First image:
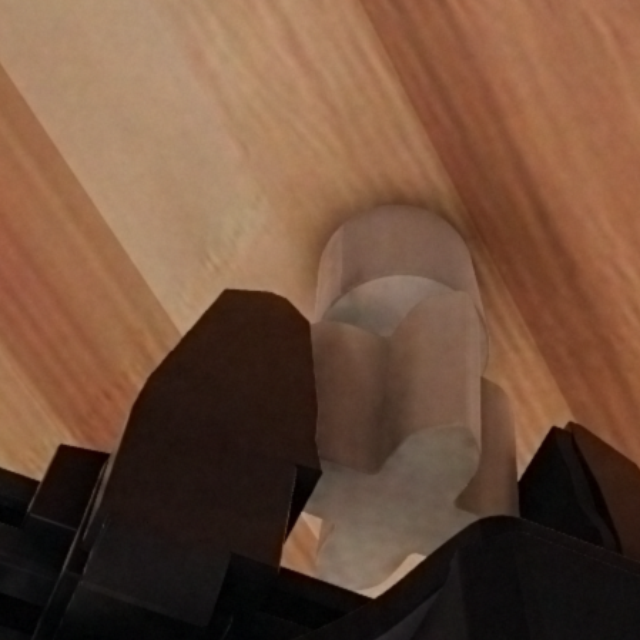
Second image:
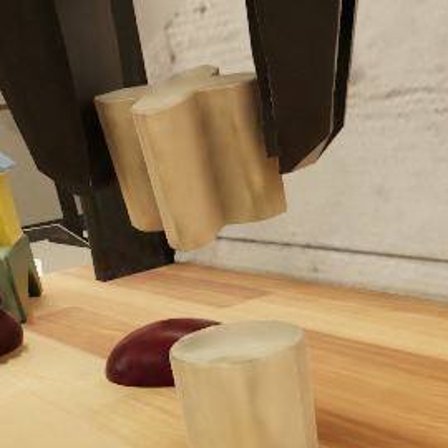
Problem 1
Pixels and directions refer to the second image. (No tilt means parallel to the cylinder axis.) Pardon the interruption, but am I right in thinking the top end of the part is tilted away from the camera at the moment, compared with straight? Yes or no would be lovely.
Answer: No
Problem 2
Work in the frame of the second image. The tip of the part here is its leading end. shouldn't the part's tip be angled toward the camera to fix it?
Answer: yes
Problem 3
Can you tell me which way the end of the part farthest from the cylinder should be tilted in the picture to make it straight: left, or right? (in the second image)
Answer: Right
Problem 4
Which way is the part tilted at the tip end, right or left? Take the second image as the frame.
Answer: Right
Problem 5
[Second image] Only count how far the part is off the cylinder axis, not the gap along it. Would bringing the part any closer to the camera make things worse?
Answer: No
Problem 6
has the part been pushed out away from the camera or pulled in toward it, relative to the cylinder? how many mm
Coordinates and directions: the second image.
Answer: pushed out away from the camera, 9.8 mm
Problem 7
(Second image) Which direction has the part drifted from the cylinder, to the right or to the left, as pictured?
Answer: It has drifted to the left.
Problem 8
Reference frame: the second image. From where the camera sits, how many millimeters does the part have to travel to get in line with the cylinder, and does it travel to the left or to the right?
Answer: 1.7 mm, to the right
